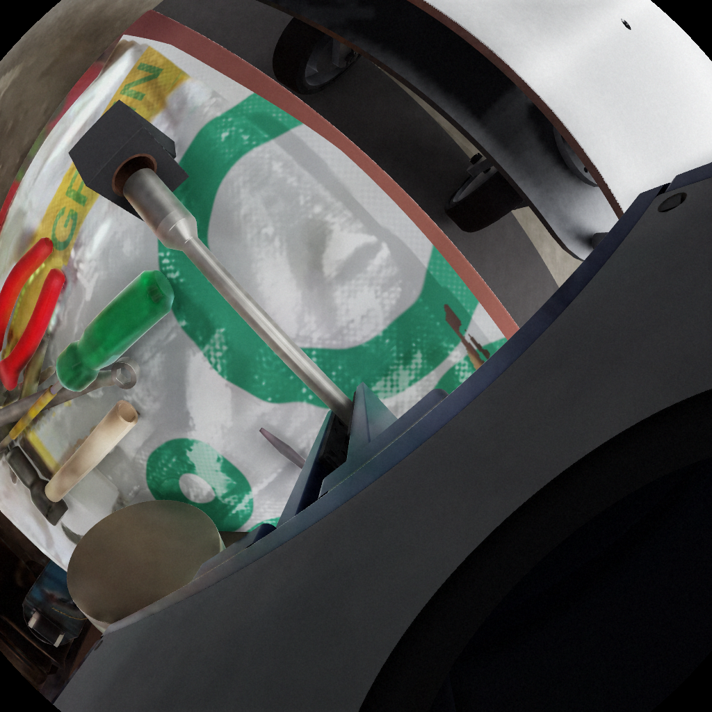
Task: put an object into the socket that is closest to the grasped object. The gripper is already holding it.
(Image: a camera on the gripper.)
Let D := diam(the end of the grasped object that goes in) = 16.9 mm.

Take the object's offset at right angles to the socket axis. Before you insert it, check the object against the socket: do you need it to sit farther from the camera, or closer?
Closer

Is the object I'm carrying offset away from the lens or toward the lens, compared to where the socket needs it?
It's offset away from the lens.

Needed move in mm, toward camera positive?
2.7 mm

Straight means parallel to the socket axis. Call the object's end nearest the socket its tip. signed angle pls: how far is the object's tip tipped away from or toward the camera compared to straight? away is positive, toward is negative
-6°
